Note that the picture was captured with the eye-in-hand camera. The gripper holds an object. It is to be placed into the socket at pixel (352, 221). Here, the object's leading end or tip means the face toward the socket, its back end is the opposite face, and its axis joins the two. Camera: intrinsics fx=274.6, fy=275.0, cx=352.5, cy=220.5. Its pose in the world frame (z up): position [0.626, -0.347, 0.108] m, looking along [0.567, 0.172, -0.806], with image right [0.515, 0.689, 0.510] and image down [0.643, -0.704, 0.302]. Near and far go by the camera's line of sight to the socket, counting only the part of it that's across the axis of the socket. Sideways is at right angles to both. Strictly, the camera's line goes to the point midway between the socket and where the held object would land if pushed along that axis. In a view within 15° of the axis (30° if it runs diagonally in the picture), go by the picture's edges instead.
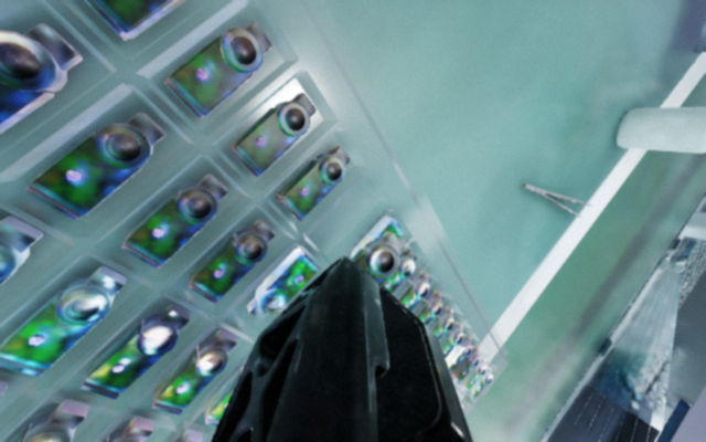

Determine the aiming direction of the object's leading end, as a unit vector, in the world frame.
[0.36, 0.04, -0.93]
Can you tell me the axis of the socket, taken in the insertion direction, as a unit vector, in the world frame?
[0.00, 0.00, -1.00]
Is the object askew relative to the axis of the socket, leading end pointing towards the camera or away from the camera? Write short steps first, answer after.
If it were straight, the object would be seen about 44° from end-on
It's seen about 23° from end-on
Its back end leans 44 - 23 = 21° towards the camera, so its leading end points away from the camera
Answer: away
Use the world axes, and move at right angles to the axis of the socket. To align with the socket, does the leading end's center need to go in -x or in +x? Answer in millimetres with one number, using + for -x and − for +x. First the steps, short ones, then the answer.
Move down in the image ≈ -13.3 mm, along [0.20, -0.98, 0.00]
Move away from the camera ≈ 1.4 mm, along [0.98, 0.20, 0.00]
x: -13.3 × 0.2 + 1.4 × 0.98 = -1.3 mm
Answer: 1.3
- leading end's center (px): (362, 269)
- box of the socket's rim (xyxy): [304, 172, 393, 268]
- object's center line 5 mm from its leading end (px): (367, 272)
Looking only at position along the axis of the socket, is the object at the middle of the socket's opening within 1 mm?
no
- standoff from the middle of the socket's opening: 24.5 mm
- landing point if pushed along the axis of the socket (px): (332, 244)
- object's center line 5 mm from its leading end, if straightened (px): (370, 275)
